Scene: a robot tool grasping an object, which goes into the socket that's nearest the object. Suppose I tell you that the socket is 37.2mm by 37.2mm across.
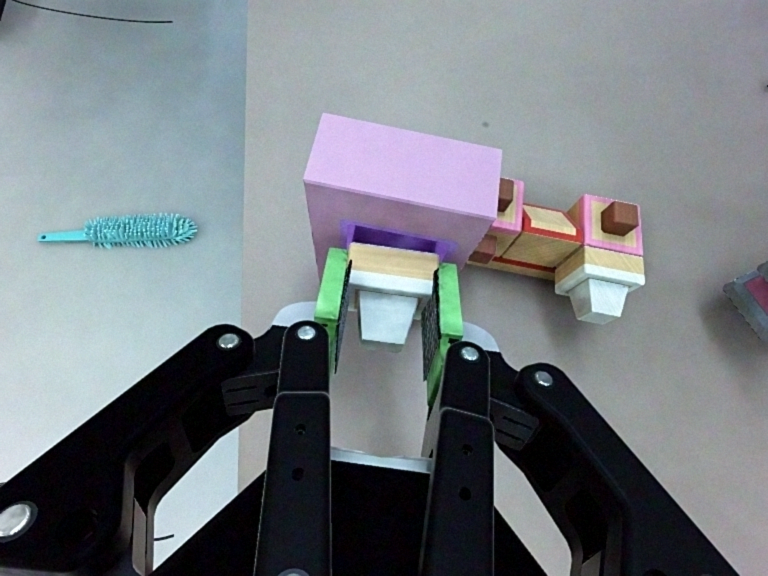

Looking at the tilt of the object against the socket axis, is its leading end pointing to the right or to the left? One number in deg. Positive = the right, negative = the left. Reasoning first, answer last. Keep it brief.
Leading end at (390, 264)
30 mm back along its center line: (381, 341)
If it were straight, that would be at (376, 340)
The difference has a component of 5.2 px to the right
At about 2.82 px/mm, that's 5.2 / 2.82 = 1.8 mm
Its tail end leans asin(1.8 / 30) = 3° that way, so its leading end points to the left
So: -3

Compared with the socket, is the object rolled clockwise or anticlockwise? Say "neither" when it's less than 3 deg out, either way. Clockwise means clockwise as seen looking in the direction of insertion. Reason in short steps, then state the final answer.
Across its leading end, its midline runs from (349, 259) to (431, 270)
Matched to the socket, that would run from (349, 259) to (431, 270)
So it's rolled about 0°
So: neither

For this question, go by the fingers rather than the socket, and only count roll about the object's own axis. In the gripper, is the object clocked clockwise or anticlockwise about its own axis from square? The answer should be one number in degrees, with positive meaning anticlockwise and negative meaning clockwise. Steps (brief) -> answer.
Across its leading end, its midline runs from (349, 259) to (431, 270)
Square in the fingers, that would run from (349, 259) to (431, 270)
So it's rolled about 0°
So: 0

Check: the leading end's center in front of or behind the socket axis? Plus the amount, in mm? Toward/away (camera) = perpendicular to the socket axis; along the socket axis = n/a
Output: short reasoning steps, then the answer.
Leading end at (390, 264), socket at (393, 256)
Gap along the axis ≈ 5.3 mm
Pushed straight in, it lands at (393, 252)
Its miss has a component of 3.8 px toward the viewer
Scale that way ≈ 1.13 px/mm
Offset = 3.8 / 1.13 = 3.4 mm
So: In front, 3.4 mm

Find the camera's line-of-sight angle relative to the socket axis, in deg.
64 deg

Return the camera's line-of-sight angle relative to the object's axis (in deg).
66 deg

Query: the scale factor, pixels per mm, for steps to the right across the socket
2.5

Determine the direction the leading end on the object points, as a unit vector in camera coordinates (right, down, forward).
[0.11, -0.93, 0.35]
